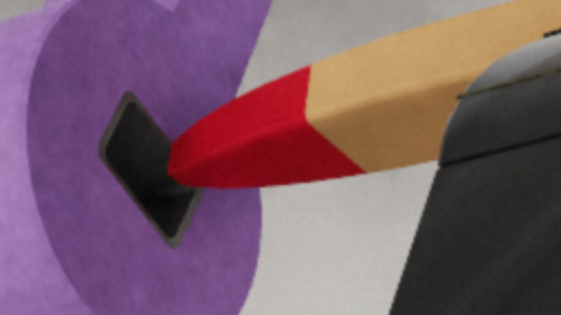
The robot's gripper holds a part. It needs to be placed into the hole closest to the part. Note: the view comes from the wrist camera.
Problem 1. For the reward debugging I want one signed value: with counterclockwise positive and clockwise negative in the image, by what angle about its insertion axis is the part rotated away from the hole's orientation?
17.0°
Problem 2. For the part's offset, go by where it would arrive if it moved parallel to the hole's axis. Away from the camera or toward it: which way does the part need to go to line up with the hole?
toward
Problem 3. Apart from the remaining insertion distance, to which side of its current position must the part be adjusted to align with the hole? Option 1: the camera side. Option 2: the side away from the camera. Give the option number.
1
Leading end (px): (178, 163)
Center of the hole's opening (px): (151, 170)
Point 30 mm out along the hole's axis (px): (406, 100)
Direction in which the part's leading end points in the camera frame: [-0.83, 0.27, 0.49]
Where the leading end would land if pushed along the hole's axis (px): (176, 164)
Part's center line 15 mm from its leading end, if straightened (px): (300, 130)
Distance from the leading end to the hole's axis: 4.2 mm
